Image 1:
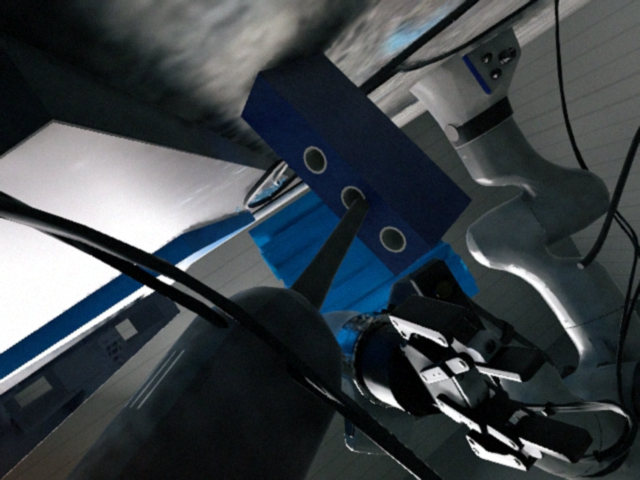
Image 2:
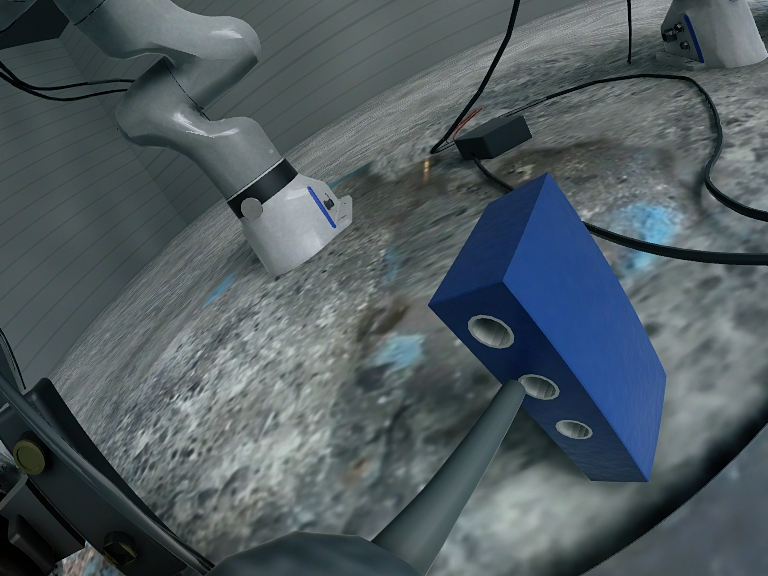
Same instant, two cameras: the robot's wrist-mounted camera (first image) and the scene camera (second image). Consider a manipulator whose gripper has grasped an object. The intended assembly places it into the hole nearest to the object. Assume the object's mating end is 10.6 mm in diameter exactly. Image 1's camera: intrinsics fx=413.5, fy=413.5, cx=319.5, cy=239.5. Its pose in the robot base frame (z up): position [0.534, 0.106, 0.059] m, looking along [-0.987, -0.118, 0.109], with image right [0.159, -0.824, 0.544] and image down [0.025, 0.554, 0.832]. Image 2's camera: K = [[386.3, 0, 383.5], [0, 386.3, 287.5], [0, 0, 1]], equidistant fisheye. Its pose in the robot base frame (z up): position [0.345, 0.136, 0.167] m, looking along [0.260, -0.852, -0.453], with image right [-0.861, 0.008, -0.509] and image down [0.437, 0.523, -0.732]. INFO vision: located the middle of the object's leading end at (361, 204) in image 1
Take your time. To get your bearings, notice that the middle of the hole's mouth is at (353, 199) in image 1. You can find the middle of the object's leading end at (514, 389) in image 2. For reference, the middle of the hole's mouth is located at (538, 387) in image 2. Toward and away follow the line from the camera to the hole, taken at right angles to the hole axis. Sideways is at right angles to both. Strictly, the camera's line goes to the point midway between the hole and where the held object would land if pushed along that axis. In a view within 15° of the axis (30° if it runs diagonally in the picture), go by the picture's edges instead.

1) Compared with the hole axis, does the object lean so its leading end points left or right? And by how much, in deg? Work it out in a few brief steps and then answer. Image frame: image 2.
Leading end at (514, 389)
50 mm back along its center line: (423, 526)
If it were straight, that would be at (440, 545)
The difference has a component of 20.9 px left
At about 4.1 px/mm, that's 20.9 / 4.1 = 5.1 mm
Its back end leans asin(5.1 / 50) = 6° that way, so its leading end points right
Answer: right, 6 degrees

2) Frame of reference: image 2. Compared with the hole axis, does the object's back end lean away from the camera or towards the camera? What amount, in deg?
towards, 13 degrees
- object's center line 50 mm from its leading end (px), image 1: (312, 285)
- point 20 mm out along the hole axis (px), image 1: (329, 217)
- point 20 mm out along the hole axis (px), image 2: (516, 445)
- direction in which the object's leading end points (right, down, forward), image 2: [0.60, -0.47, 0.65]
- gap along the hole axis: 3.6 mm
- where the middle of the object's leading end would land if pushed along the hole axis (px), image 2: (518, 379)
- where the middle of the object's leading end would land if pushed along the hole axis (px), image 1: (365, 201)
